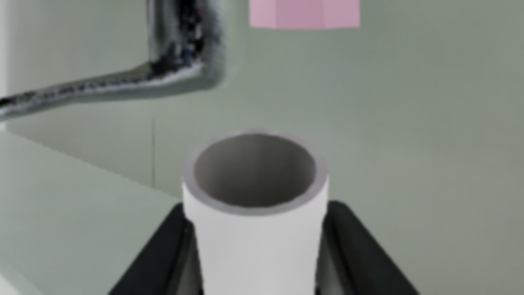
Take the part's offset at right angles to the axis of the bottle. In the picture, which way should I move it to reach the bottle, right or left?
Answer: right
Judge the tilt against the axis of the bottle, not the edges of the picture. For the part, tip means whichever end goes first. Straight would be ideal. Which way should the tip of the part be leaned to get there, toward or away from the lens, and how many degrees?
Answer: Away from the lens, 17°
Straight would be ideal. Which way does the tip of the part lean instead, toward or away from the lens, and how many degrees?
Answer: Toward the lens, 17°
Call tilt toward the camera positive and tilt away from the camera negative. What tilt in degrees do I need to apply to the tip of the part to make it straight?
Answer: -17°
